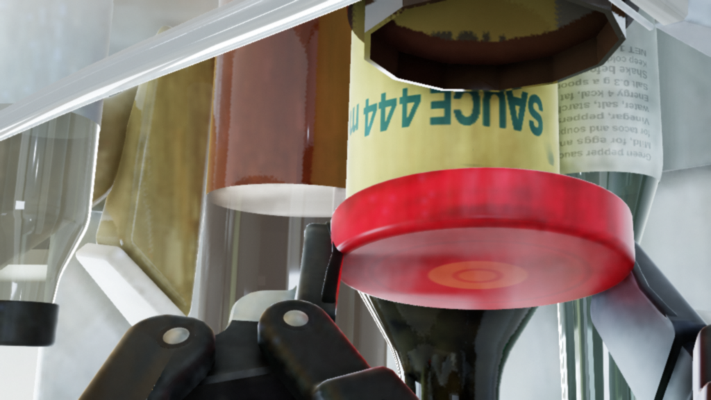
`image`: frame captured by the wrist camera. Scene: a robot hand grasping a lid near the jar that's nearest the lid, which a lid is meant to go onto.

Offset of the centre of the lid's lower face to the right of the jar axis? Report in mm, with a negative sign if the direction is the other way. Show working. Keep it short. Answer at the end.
Leading end at [476, 227], jar at [488, 50]
Gap along the axis ≈ 39.3 mm
Pushed straight on, it lands at [475, 57]
Its miss has a component of 13.5 px to the left
Scale that way ≈ 4.49 px/mm
Offset = 13.5 / 4.49 = 3.0 mm
Answer: -3.0
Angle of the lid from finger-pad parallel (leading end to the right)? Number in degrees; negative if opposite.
+1
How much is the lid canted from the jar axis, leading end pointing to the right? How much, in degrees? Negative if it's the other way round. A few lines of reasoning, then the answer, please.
Leading end at [476, 227]
10 mm back along its center line: [477, 271]
If it were straight, that would be at [476, 273]
The difference has a component of 0.7 px to the right
At about 4.7 px/mm, that's 0.7 / 4.7 = 0.1 mm
Its rear end leans asin(0.1 / 10) = 1° that way, so its leading end points to the left
Answer: -1
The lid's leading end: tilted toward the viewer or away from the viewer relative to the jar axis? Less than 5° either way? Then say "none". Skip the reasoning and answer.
away
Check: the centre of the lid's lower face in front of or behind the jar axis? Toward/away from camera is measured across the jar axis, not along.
behind
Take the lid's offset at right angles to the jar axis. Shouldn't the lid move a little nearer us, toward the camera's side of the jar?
Yes
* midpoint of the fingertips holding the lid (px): [461, 260]
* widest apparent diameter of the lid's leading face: 300 px
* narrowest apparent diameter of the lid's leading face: 104 px
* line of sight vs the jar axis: 68°
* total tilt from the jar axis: 12°
